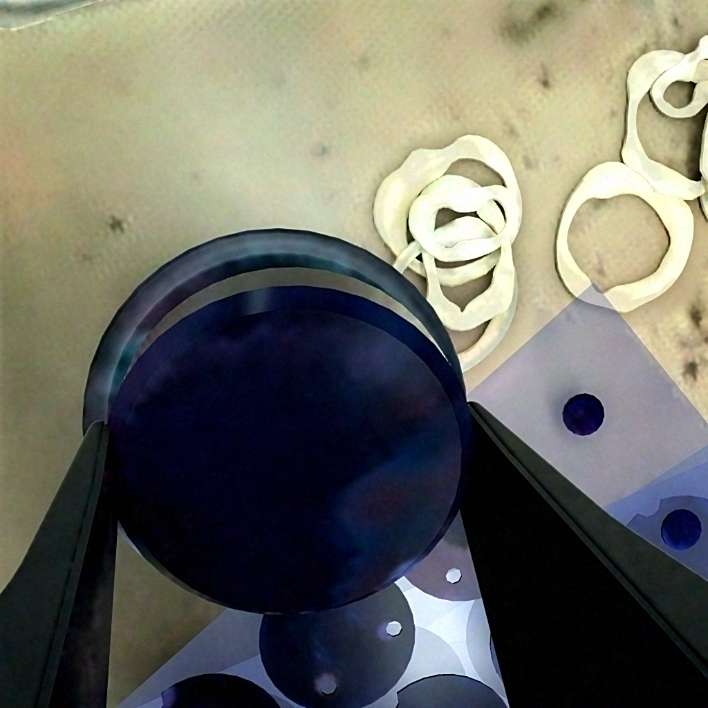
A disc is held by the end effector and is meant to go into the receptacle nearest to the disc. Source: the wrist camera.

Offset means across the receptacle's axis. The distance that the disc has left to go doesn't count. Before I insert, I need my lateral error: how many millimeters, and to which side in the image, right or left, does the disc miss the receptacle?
2 mm, right

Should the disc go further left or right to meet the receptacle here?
left

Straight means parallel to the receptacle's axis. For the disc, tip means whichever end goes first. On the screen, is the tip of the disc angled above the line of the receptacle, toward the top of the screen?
Yes

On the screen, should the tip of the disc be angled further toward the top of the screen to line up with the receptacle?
No

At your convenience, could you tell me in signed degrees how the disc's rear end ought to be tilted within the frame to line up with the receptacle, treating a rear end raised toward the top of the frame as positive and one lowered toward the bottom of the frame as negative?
+16°
